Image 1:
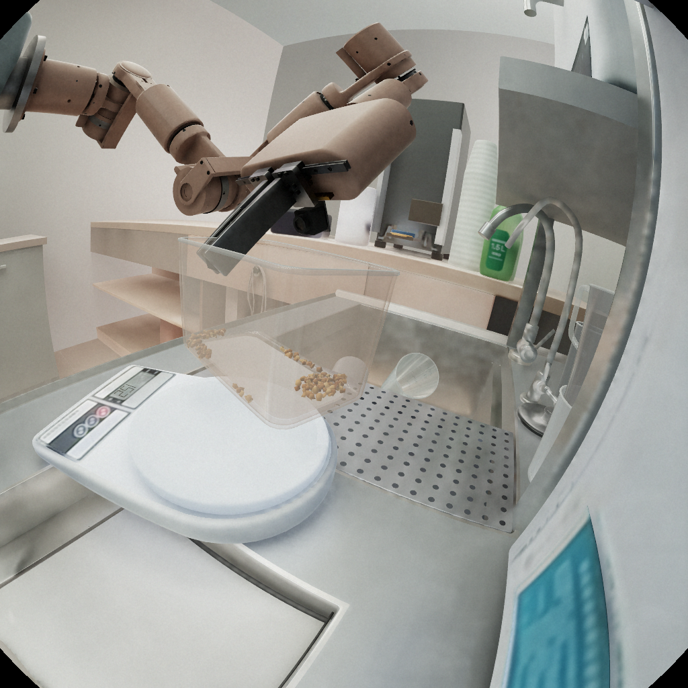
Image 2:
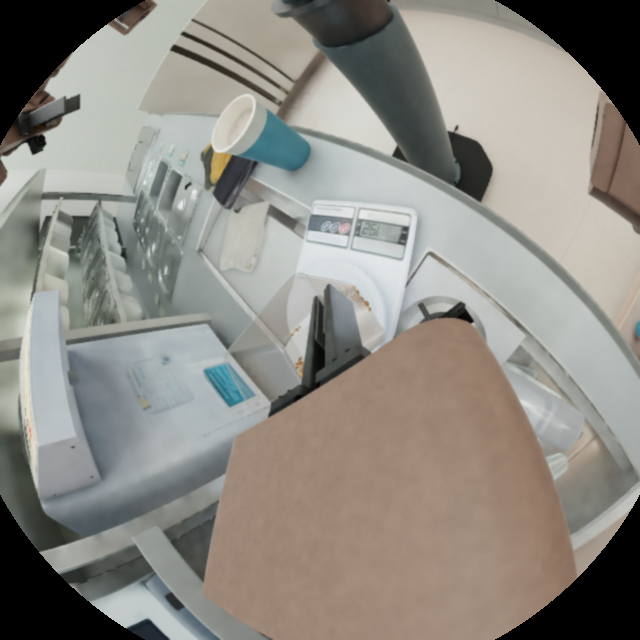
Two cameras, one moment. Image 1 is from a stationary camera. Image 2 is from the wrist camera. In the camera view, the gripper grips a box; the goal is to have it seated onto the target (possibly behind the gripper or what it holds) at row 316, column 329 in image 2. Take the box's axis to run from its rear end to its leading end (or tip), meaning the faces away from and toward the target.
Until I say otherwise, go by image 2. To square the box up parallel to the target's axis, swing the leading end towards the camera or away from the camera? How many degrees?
0°
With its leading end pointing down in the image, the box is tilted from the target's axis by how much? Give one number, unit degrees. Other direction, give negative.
-1
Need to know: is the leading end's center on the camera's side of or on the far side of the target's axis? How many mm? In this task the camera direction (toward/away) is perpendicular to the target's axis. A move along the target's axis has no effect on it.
camera's side, 10.7 mm
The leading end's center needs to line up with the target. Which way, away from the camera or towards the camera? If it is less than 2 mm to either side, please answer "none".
away
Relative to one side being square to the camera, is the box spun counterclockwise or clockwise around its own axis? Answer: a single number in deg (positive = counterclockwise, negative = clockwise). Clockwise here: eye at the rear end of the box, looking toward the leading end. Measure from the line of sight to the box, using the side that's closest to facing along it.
15
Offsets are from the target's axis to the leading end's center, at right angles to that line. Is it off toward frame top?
No
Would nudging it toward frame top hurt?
No
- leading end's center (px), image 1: [261, 368]
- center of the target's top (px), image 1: [227, 424]
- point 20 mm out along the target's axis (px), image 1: [226, 399]
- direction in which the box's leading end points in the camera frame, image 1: [-0.16, 0.92, 0.35]
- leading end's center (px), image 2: [326, 341]
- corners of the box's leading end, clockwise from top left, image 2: [277, 344], [350, 277], [390, 336], [306, 392]
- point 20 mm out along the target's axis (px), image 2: [320, 318]
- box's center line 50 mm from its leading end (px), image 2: [297, 351]
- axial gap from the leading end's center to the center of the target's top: 36.0 mm
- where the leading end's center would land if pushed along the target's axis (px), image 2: [342, 335]
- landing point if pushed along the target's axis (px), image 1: [260, 412]
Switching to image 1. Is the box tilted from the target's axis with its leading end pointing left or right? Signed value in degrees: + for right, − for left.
-1
